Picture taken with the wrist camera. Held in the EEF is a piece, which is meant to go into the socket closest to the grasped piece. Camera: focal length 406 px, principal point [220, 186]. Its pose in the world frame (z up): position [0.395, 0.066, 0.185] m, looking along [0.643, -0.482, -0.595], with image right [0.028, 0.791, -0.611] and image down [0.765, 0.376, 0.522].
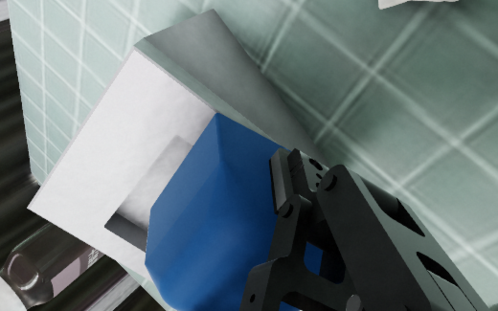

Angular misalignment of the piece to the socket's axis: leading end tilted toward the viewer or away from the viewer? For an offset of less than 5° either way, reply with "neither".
Toward
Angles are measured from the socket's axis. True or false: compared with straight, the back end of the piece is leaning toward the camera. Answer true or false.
false
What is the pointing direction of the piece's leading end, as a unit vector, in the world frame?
[0.02, -0.66, -0.75]
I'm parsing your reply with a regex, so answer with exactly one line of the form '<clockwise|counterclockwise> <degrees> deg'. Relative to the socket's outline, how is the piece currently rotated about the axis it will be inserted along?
counterclockwise 6 deg
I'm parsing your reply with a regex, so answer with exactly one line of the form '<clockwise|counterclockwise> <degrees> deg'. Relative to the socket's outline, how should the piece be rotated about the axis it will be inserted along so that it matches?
clockwise 6 deg
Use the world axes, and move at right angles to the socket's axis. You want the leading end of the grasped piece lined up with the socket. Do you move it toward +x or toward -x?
+x
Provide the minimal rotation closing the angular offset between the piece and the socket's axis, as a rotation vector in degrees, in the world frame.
[5, -8, 7]
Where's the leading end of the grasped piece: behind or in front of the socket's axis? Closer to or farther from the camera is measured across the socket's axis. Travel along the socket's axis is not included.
In front
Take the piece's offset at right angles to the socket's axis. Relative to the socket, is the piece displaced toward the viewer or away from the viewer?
Toward the viewer
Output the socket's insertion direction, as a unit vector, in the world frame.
[0.21, -0.58, -0.79]
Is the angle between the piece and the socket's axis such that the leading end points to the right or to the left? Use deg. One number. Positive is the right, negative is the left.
-6
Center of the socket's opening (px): [191, 219]
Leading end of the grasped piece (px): [237, 191]
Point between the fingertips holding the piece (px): [246, 219]
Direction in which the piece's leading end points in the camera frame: [-0.06, -0.63, 0.78]
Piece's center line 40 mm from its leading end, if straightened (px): [238, 239]
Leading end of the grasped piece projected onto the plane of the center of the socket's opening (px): [237, 182]
